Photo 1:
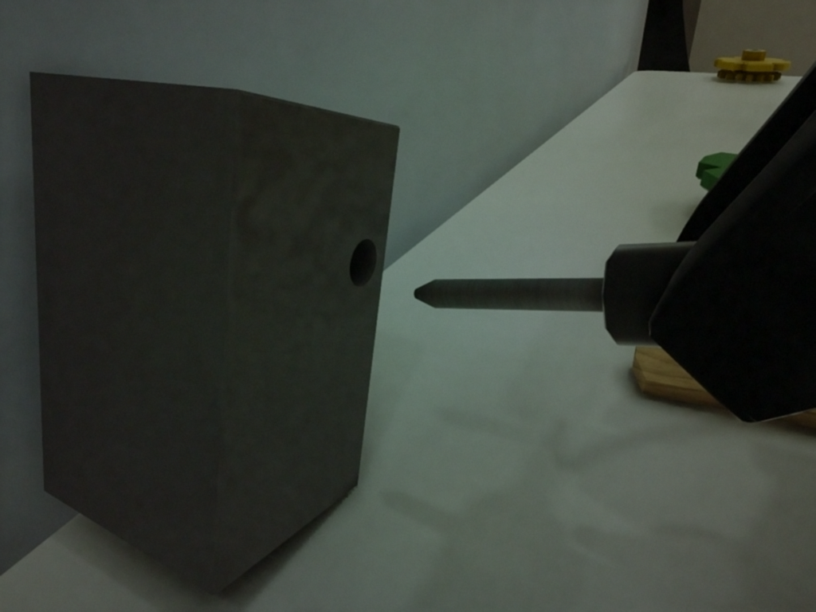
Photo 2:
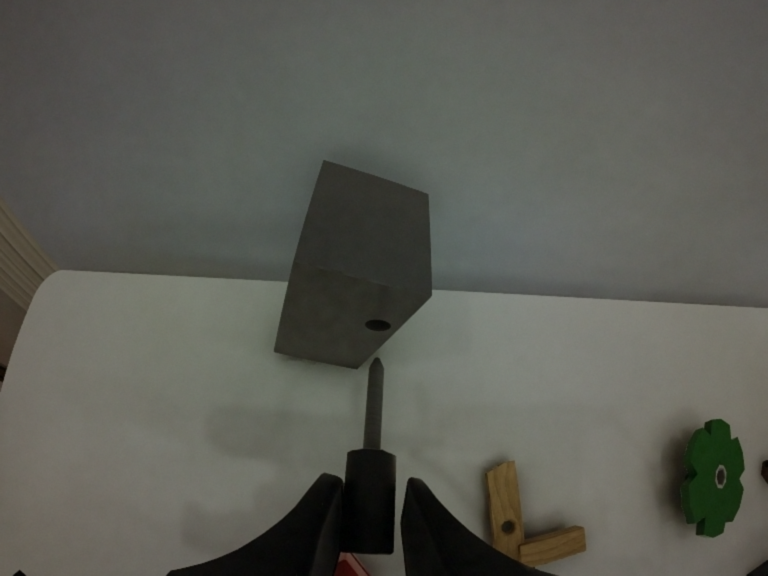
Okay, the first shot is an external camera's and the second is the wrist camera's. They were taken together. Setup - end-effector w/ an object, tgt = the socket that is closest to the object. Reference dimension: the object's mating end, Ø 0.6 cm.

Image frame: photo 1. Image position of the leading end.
(415, 293)

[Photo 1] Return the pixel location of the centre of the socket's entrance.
(363, 263)

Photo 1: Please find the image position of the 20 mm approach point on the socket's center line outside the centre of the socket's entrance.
(447, 282)

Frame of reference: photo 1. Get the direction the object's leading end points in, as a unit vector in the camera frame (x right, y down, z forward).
[-0.84, -0.02, 0.54]

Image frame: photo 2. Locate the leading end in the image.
(377, 358)

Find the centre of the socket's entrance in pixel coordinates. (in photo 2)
(377, 325)

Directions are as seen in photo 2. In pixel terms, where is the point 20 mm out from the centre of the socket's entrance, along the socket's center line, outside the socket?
(374, 373)

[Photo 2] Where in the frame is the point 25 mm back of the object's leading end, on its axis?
(373, 415)

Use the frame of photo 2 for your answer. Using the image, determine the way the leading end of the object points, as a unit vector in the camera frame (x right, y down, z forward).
[0.04, -0.69, 0.72]

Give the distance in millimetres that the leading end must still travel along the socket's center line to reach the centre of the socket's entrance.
12.2 mm

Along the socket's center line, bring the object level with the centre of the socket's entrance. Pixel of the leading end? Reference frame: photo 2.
(379, 330)

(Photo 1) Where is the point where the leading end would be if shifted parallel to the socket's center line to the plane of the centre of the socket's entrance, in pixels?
(366, 281)

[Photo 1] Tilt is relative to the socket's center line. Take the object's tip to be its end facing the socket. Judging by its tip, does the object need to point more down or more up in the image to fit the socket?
up

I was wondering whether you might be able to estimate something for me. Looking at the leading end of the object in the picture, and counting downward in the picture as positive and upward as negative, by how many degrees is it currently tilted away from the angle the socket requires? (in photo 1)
+12°

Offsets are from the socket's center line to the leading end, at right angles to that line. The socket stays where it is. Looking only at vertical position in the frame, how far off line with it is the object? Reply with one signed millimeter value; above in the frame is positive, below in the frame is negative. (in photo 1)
-3.7 mm

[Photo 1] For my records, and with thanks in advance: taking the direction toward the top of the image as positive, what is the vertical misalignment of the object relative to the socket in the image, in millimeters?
-3.7 mm

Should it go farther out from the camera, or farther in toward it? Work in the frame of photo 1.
Farther in toward the camera, 3.1 mm.

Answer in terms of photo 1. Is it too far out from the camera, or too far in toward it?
Too far out from the camera, 3.1 mm.

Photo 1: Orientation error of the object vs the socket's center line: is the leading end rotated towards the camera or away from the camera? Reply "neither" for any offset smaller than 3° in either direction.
Away

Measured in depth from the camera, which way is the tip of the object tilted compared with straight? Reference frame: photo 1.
Away from the camera

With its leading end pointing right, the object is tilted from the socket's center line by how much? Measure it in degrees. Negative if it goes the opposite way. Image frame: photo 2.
0

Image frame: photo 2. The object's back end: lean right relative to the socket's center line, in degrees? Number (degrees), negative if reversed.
0
